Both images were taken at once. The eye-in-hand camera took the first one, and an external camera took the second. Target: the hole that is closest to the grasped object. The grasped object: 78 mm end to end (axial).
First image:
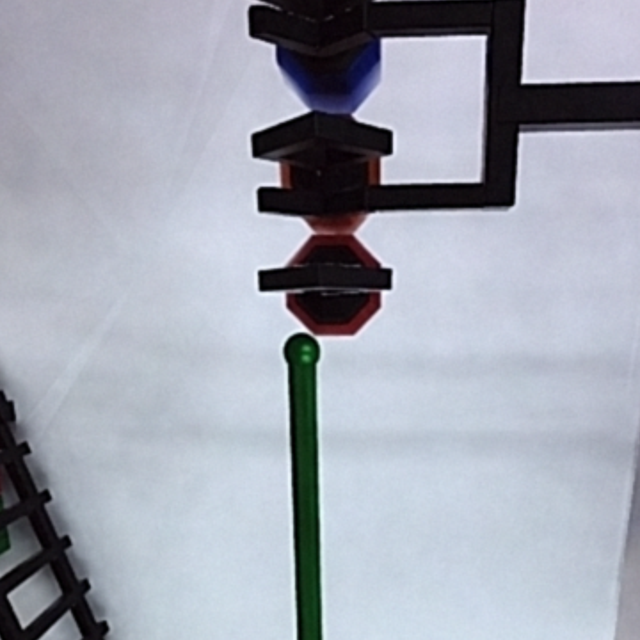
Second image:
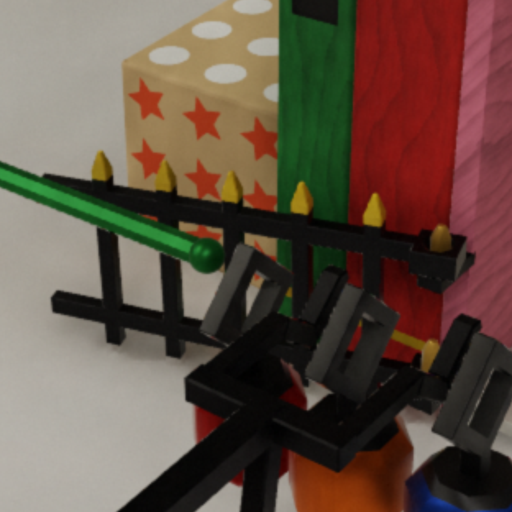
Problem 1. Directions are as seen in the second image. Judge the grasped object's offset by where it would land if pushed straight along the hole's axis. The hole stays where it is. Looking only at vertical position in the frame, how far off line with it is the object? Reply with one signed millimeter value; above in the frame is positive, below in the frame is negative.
+4.0 mm

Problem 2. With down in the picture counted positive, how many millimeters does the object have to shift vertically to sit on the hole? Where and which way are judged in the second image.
4.0 mm

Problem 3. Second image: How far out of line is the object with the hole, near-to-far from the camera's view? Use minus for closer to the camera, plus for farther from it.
+1.0 mm

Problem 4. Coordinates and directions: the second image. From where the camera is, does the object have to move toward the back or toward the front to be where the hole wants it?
front
